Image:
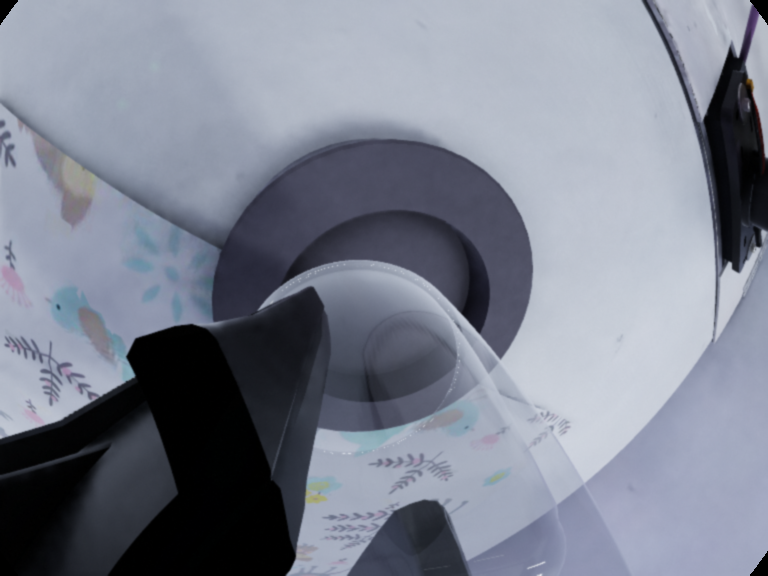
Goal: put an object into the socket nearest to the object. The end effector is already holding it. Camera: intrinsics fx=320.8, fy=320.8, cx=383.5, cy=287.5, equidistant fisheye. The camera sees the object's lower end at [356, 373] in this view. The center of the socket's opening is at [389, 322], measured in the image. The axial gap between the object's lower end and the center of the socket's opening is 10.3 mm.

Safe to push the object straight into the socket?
No. Tilt the object's rear end 11 deg away from the viewer, pivoting on its leading end. Move the object 13 mm to the right and 5 mm toward the viewer. Then guide it straight in.
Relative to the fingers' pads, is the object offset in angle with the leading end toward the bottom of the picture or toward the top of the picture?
Up
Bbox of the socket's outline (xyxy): [274, 209, 489, 401]
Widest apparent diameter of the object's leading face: 223 px
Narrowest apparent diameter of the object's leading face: 194 px
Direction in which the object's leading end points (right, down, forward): [-0.21, -0.26, 0.94]
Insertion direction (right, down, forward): [-0.23, -0.45, 0.86]
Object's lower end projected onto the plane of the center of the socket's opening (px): [350, 351]
